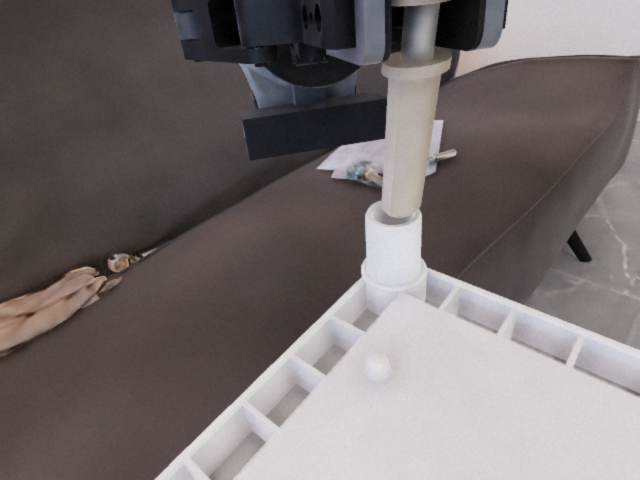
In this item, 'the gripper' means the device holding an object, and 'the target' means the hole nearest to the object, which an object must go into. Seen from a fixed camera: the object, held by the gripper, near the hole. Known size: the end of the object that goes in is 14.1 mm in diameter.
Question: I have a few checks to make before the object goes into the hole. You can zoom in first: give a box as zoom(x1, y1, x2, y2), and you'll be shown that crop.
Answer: zoom(330, 50, 560, 280)
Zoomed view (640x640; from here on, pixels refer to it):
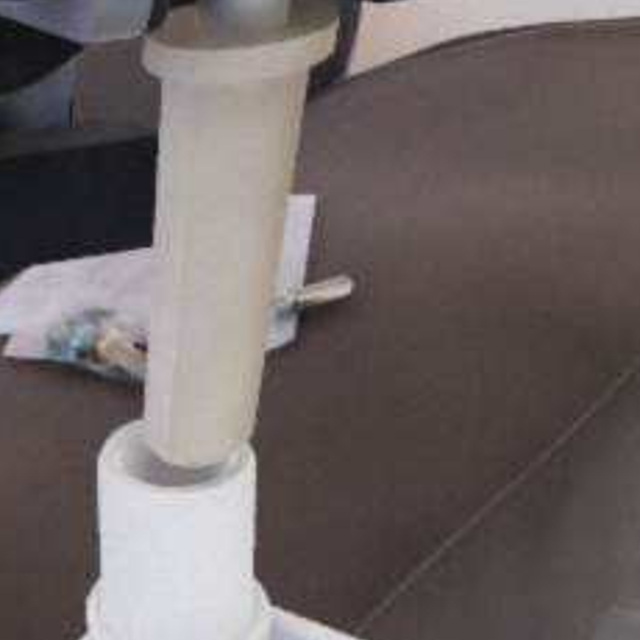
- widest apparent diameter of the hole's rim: 120 px
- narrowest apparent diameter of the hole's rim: 65 px
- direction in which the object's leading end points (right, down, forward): [0.08, 0.75, 0.66]
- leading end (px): (195, 444)
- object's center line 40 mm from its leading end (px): (213, 132)
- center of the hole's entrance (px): (175, 451)
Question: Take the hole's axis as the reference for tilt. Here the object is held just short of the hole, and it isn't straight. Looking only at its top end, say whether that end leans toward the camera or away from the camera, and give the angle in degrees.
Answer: Toward the camera, 4°
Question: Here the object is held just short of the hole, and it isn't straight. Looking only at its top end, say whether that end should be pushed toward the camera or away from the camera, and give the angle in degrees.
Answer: Away from the camera, 4°
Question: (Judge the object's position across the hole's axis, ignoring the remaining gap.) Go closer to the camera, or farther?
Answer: Farther.
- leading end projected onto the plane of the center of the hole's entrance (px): (195, 463)
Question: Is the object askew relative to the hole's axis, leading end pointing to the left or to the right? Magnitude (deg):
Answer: left, 2°
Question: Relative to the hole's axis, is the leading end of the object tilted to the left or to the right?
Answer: left
